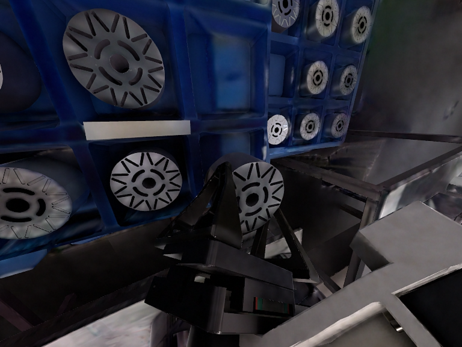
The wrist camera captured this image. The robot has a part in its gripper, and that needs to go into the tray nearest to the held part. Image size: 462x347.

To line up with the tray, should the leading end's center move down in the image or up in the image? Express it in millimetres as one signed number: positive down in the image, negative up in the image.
-3.8
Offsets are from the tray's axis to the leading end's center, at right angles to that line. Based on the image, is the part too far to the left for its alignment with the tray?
Yes
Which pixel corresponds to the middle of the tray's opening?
(235, 166)
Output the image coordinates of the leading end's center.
(234, 183)
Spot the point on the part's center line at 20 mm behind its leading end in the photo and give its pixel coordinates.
(242, 190)
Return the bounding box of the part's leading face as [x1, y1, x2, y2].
[203, 152, 261, 210]
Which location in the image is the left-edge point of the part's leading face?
(203, 188)
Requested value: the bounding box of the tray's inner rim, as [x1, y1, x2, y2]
[197, 126, 264, 205]
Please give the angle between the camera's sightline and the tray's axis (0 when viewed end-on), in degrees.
29
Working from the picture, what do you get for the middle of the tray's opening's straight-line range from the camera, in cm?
22.5 cm
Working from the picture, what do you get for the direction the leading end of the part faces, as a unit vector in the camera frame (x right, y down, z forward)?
[-0.39, -0.33, 0.86]
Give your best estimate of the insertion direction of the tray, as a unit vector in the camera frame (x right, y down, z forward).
[-0.39, -0.31, 0.87]
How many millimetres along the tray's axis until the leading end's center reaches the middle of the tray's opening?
Unclear from this far: probably 45 to 69 mm. A closer look would settle it.
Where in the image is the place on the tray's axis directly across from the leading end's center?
(251, 177)
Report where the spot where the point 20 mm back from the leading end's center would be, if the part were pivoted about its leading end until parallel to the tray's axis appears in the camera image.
(242, 190)
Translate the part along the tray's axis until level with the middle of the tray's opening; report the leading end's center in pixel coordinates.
(221, 170)
